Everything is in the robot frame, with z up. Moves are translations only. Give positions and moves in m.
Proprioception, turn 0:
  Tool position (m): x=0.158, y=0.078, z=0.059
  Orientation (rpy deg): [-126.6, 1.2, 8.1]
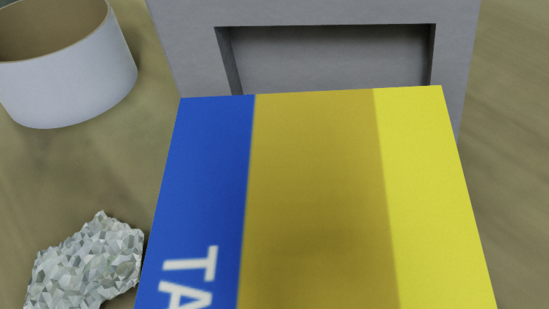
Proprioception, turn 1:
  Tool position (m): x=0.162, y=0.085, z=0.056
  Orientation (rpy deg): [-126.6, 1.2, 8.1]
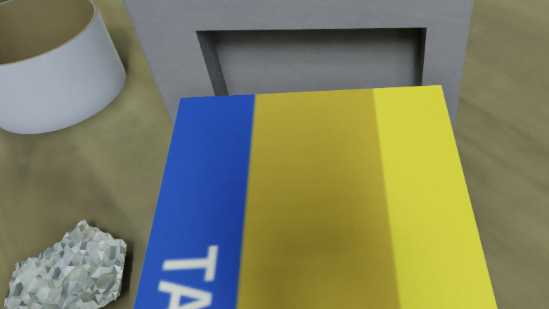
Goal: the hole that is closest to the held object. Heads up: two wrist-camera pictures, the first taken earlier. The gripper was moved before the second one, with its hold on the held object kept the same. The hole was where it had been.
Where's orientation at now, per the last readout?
[-126.6, 1.2, 8.1]
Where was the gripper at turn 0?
x=0.158, y=0.078, z=0.059
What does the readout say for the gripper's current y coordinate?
0.085
